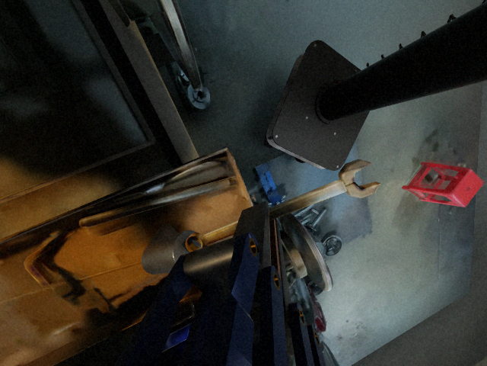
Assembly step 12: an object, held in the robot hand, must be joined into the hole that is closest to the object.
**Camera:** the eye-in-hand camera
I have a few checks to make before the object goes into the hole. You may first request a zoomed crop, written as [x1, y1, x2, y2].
[130, 200, 250, 320]
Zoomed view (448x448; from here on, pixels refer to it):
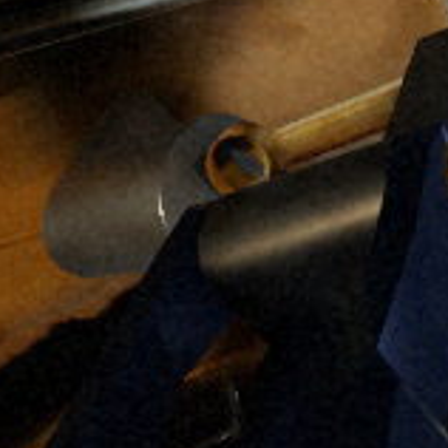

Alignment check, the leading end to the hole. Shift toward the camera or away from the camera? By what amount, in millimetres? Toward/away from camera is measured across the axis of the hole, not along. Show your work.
Leading end at (218, 175), hole at (223, 182)
Gap along the axis ≈ 6.5 mm
Pushed straight in, it lands at (201, 179)
Its miss has a component of 21.0 px toward the camera
Scale that way ≈ 3.36 px/mm
Offset = 21.0 / 3.36 = 6.2 mm
Answer: away, 6.2 mm

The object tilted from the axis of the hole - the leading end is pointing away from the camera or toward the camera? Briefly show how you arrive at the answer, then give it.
If it were straight, the object would be seen about 38° from end-on
It's seen about 47° from end-on
Its back end leans 47 - 38 = 9° away from the camera, so its leading end points toward the camera
Answer: toward

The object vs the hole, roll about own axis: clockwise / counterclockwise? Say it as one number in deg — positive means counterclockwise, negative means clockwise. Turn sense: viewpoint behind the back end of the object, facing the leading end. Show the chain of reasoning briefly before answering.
Across its leading end, its midline runs from (207, 157) to (229, 192)
Matched to the hole, that would run from (205, 160) to (231, 189)
So it's rolled about 9° clockwise
Answer: -9

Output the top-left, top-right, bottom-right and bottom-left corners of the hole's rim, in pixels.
(208, 146), (251, 197), (237, 219), (192, 167)

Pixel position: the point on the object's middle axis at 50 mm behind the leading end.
(387, 107)

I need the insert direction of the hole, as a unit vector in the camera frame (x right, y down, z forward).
[-0.82, 0.35, 0.45]

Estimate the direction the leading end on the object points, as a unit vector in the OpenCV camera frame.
[-0.86, 0.43, 0.28]

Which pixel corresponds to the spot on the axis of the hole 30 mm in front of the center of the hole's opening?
(305, 164)
